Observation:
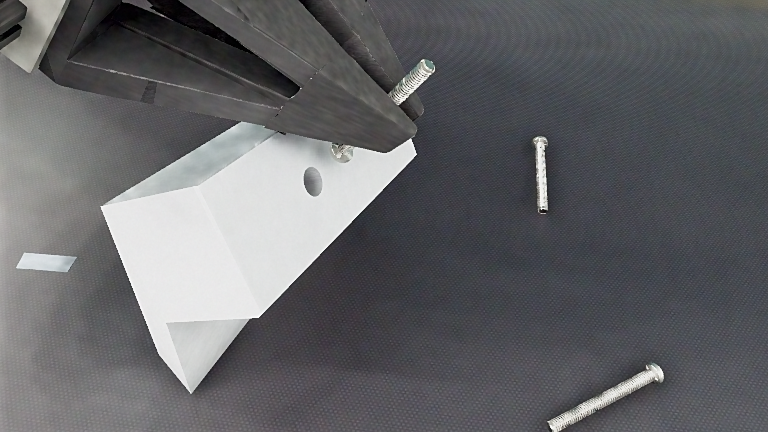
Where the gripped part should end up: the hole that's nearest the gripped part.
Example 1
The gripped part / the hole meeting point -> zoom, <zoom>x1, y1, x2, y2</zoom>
<zoom>270, 80, 380, 190</zoom>
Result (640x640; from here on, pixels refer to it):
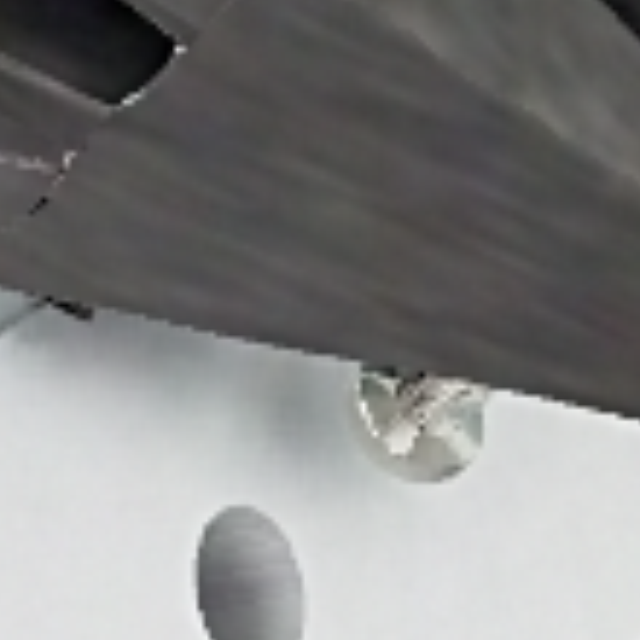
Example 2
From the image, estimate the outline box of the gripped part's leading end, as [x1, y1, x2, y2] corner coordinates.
[330, 370, 457, 497]
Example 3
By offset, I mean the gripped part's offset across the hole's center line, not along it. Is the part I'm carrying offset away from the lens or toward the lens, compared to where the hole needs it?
It's offset away from the lens.
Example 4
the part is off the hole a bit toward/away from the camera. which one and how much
away, 7 mm
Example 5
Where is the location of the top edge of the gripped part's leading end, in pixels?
(364, 370)
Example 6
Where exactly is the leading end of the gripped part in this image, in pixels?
(394, 433)
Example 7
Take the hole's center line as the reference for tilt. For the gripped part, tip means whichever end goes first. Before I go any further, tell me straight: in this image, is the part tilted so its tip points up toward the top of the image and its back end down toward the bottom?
No
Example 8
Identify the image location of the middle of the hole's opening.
(251, 592)
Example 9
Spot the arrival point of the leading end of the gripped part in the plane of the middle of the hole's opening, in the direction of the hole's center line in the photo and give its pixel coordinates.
(307, 452)
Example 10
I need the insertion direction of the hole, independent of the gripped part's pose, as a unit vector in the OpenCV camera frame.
[-0.84, 0.12, 0.53]
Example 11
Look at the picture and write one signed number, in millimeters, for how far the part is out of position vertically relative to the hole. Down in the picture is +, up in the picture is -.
-6 mm
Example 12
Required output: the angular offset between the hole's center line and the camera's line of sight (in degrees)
52.2°
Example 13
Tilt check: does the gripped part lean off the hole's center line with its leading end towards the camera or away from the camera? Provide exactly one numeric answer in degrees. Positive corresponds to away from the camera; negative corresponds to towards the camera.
16.0
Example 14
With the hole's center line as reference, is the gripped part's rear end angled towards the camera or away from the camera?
Towards
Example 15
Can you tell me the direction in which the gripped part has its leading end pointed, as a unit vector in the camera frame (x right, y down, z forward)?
[-0.55, 0.42, 0.73]
